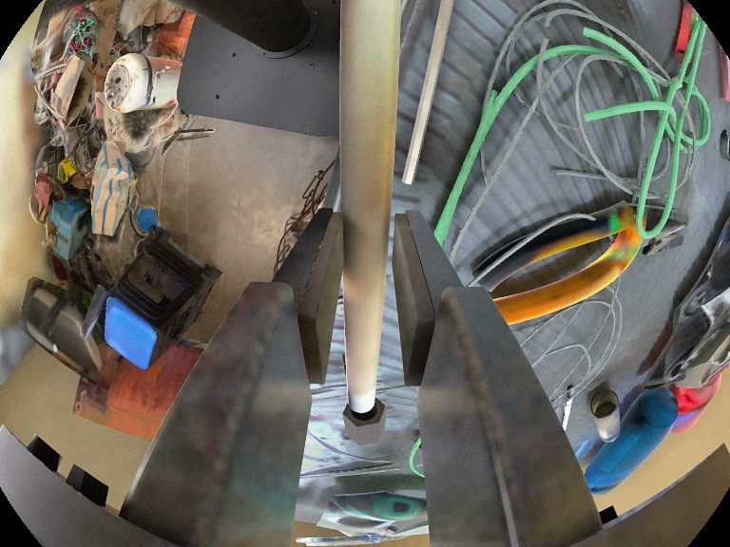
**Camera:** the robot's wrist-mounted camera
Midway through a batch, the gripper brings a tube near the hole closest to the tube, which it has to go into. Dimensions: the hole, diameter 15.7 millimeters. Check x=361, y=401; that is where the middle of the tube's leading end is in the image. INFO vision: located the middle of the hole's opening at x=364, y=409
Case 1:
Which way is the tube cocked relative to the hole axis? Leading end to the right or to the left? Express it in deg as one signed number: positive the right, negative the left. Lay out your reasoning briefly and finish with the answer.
Leading end at x=361, y=401
50 mm back along its center line: x=362, y=345
If it were straight, that would be at x=355, y=337
The difference has a component of 6.6 px to the right
At about 2.31 px/mm, that's 6.6 / 2.31 = 2.9 mm
Its tail end leans asin(2.9 / 50) = 3° that way, so its leading end points to the left
So: -3
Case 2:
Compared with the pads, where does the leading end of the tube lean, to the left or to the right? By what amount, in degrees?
0°
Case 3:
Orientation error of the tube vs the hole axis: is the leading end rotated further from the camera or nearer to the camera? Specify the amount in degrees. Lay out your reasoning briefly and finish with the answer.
Leading end at x=361, y=401
50 mm back along its center line: x=362, y=345
If it were straight, that would be at x=355, y=337
The difference has a component of 8.5 px nearer to the camera
At about 1.57 px/mm, that's 8.5 / 1.57 = 5.4 mm
Its tail end leans asin(5.4 / 50) = 6° that way, so its leading end points further from the camera
So: 6° further
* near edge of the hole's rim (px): x=365, y=420
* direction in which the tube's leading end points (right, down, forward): [-0.02, 0.81, 0.59]
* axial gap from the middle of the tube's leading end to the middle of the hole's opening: 11.4 mm
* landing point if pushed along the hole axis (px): x=362, y=412
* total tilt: 7°
